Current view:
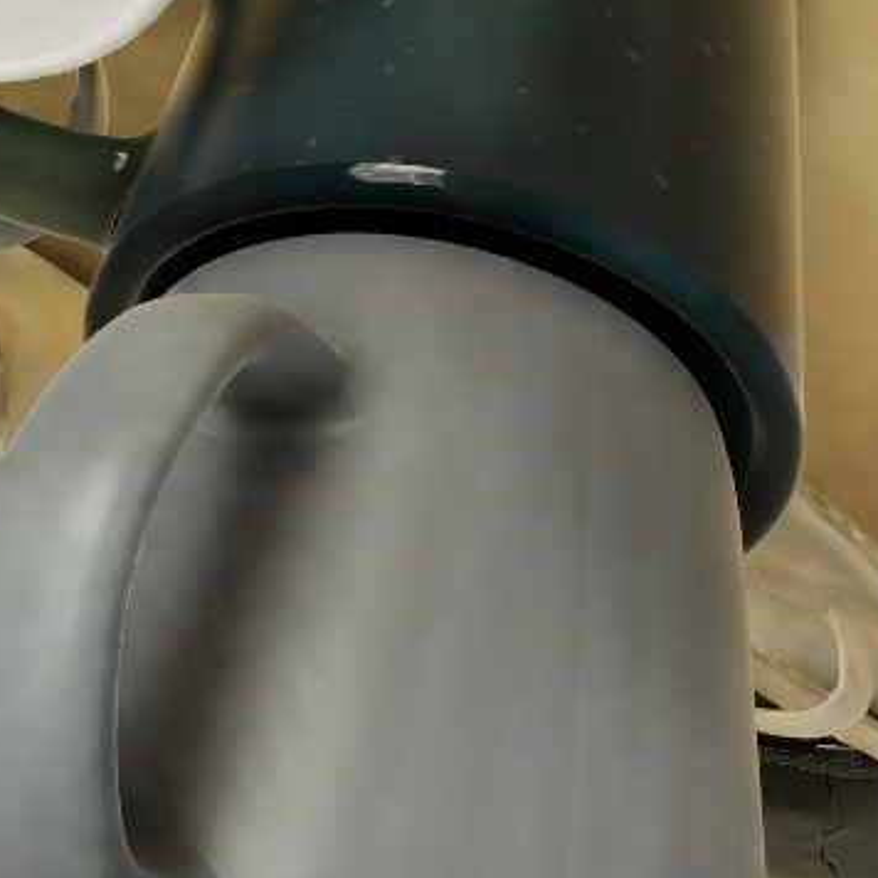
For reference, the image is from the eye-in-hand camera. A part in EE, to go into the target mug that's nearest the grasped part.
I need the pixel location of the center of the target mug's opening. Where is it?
(426,432)
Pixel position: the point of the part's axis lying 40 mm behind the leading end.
(355,753)
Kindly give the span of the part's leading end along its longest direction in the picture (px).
600 px
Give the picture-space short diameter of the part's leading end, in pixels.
337 px
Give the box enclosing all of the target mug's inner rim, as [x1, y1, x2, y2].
[113, 210, 763, 604]
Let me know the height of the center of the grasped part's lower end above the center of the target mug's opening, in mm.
3 mm
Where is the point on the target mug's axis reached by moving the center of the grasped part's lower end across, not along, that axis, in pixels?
(422,450)
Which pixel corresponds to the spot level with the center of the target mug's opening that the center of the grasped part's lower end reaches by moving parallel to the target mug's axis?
(424,407)
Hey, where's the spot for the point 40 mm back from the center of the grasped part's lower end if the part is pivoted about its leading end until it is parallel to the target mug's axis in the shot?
(355,754)
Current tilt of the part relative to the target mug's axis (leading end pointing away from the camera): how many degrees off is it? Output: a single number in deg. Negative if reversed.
0
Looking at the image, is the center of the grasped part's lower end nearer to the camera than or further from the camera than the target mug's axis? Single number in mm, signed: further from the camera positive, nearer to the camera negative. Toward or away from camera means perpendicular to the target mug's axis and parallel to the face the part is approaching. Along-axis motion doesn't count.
-5
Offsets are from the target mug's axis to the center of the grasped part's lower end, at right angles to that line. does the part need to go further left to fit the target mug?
no
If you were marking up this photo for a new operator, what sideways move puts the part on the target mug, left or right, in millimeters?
Right, 1 mm
